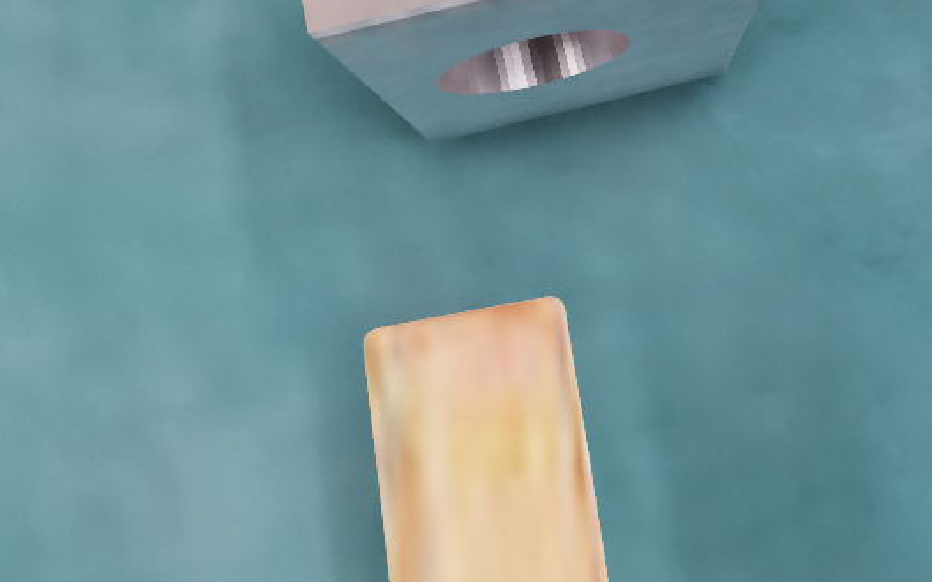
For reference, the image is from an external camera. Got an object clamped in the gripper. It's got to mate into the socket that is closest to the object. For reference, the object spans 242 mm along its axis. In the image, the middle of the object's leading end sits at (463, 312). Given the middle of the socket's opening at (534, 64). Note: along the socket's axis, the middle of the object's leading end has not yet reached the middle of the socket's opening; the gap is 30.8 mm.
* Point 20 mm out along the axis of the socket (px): (567, 202)
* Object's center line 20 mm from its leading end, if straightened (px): (496, 472)
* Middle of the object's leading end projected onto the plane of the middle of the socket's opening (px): (417, 87)
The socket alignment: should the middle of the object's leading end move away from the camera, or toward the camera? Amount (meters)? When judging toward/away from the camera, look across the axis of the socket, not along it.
Away, 0.0013 m
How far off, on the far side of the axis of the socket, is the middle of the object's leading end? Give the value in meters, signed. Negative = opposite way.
-0.0013
